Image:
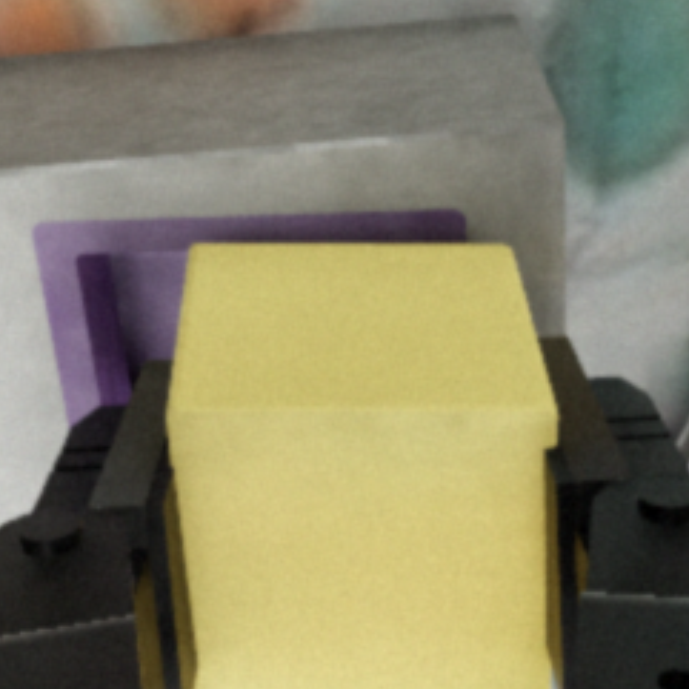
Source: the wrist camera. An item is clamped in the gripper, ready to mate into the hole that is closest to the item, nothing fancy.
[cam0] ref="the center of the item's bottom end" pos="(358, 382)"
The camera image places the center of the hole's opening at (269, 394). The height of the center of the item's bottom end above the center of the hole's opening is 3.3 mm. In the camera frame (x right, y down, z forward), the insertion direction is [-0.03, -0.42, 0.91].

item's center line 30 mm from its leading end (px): (365, 547)
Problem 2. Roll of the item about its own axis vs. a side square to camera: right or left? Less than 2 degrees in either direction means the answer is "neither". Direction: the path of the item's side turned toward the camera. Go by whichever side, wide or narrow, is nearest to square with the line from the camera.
neither
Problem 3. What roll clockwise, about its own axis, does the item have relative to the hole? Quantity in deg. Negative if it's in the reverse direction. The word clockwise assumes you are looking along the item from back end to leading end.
1.1
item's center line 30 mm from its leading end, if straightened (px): (376, 565)
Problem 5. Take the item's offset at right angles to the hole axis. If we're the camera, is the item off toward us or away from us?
toward us
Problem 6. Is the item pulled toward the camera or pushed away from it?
pulled
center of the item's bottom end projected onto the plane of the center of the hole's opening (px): (357, 365)
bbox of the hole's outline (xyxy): [74, 226, 444, 544]
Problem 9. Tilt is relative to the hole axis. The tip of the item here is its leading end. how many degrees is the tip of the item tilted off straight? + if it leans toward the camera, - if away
-4.3°
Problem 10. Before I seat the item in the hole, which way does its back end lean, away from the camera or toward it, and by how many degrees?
Toward the camera, by 4.3 degrees.
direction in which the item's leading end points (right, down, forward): [0.00, -0.35, 0.94]
